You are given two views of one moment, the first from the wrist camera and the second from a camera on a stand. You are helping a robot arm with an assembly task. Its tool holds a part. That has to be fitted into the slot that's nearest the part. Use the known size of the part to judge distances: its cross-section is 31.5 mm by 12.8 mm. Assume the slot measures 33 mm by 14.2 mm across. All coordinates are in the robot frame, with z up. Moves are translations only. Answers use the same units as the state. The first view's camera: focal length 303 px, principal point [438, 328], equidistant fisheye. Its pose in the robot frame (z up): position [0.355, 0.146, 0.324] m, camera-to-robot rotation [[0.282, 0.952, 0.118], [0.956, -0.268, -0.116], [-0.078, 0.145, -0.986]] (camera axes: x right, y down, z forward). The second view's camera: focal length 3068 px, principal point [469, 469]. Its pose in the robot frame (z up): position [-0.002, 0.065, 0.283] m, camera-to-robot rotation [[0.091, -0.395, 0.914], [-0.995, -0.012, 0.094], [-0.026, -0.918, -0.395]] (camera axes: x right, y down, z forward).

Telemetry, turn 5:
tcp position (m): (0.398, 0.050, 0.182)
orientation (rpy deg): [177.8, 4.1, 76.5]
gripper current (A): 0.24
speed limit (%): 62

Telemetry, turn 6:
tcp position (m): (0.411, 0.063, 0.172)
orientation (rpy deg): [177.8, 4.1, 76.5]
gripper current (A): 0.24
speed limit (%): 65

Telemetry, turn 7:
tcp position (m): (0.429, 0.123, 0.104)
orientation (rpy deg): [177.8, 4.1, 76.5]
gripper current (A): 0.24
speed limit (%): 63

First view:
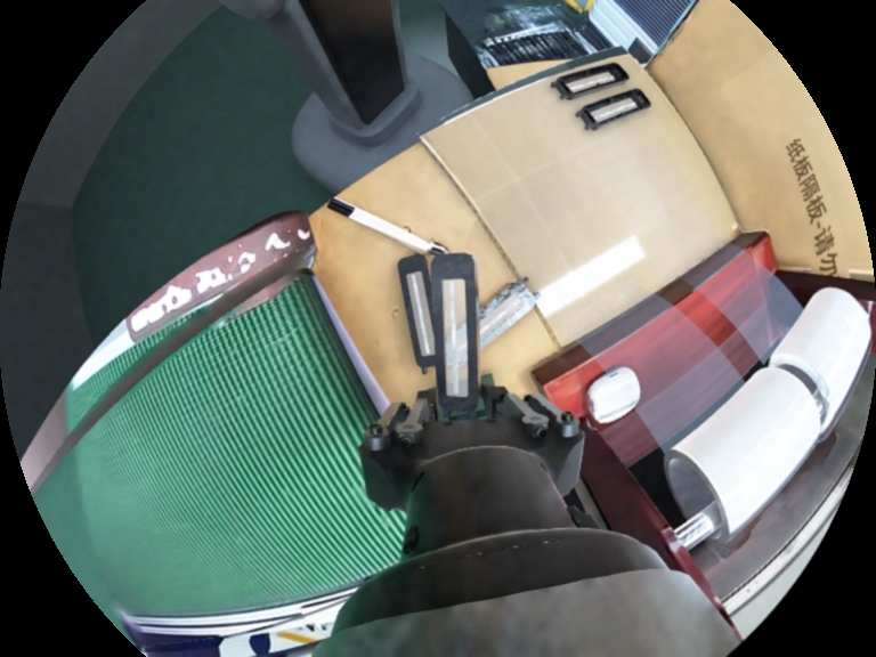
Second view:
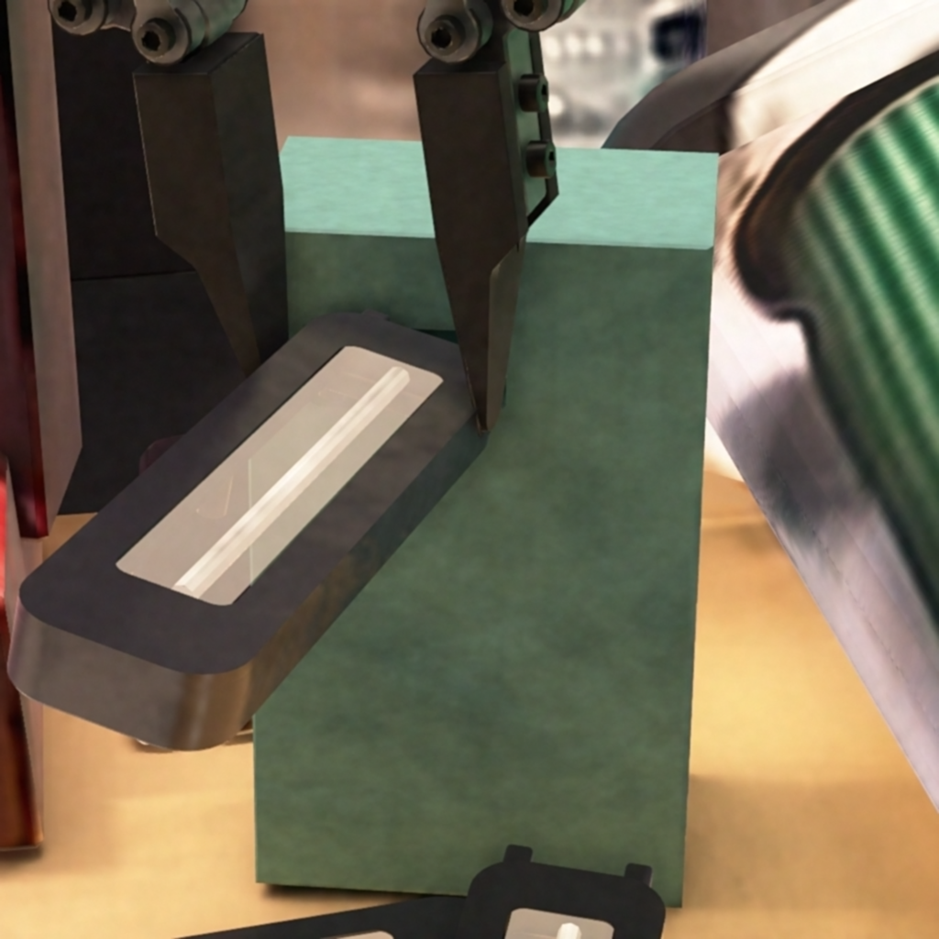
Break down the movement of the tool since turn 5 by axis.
(0.031, 0.073, -0.078)
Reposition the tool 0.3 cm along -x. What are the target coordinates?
(0.426, 0.123, 0.104)
